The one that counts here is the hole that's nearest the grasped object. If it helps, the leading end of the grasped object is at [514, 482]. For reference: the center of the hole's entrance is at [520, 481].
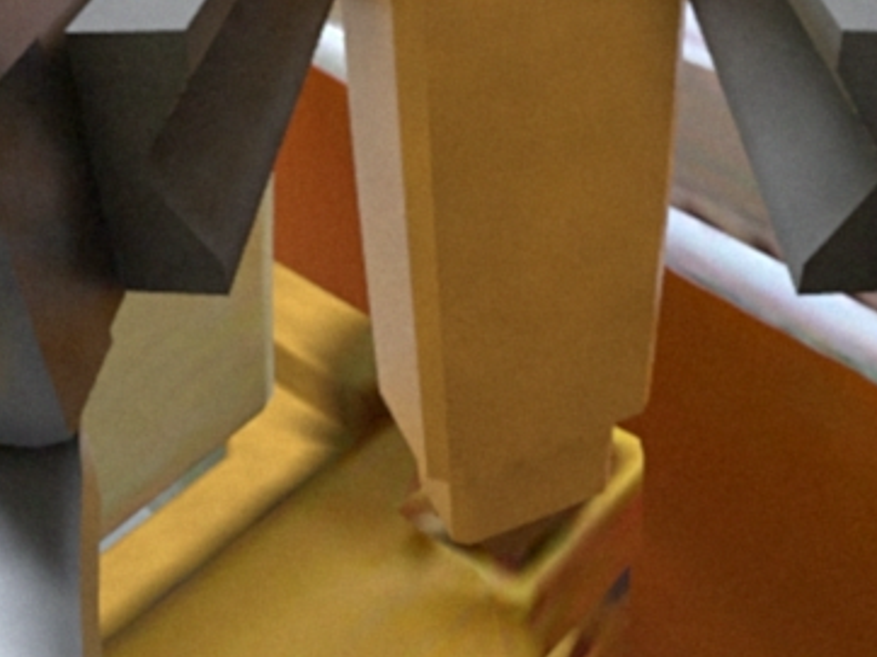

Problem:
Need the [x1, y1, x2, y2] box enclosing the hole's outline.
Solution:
[424, 407, 614, 563]
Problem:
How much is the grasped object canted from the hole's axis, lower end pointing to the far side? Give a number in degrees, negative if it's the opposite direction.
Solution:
-1
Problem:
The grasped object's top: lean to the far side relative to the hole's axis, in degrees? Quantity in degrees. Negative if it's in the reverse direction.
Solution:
1
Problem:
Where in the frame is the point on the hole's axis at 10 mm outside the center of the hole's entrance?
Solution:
[515, 441]
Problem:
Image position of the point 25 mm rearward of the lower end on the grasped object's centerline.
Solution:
[514, 368]
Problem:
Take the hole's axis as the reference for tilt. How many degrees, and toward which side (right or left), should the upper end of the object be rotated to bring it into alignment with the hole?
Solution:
5° to the left
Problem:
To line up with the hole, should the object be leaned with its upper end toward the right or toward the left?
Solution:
Its upper end should be leaned toward the left.
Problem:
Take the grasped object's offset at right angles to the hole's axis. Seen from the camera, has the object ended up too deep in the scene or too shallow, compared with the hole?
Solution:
Too shallow
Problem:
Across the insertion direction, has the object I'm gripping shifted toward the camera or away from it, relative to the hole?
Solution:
It has shifted toward the camera.
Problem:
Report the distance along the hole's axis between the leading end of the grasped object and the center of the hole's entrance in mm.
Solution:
6 mm
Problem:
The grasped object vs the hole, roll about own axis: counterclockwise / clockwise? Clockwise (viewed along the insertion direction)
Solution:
clockwise
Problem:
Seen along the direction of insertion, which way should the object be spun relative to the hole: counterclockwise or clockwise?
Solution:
It should be spun counterclockwise.
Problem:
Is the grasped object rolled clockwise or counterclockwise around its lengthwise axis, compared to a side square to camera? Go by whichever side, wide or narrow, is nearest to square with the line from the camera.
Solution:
counterclockwise
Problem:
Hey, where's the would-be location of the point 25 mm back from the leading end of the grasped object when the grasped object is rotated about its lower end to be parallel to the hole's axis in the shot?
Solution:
[499, 370]
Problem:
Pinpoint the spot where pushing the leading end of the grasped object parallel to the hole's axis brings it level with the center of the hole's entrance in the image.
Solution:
[517, 506]
